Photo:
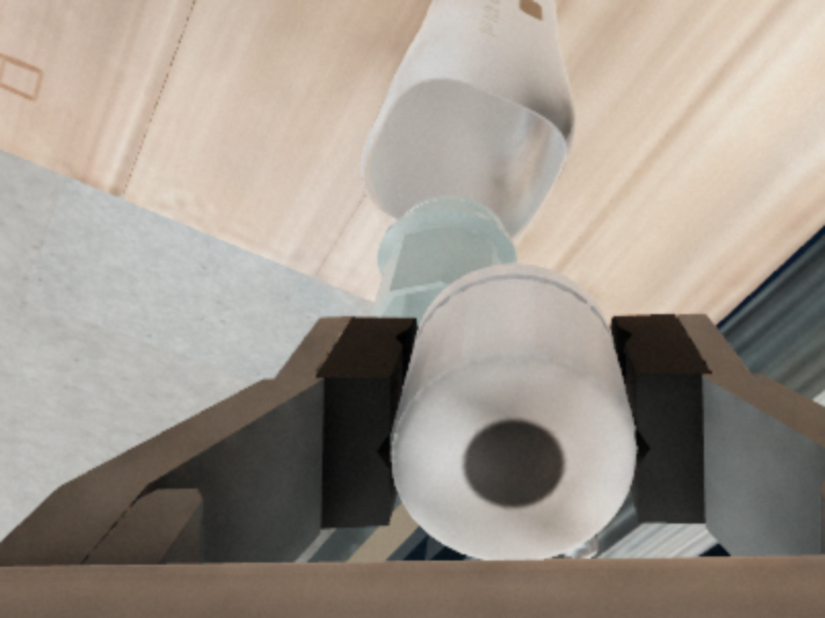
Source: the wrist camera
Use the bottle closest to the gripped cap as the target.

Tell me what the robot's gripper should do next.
Swing the gripped cap's back end 14° further from the camera, pivoting on its leading end. Move the gripped cap 1.39 cm to the left and 1.39 cm further from the camera. Then guide it straight on.
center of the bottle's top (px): (436, 331)
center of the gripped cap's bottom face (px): (514, 352)
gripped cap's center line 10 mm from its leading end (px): (513, 409)
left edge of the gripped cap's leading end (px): (415, 344)
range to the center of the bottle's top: 11.3 cm
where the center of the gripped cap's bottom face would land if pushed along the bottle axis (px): (515, 284)
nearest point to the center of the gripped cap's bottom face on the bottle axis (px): (424, 402)
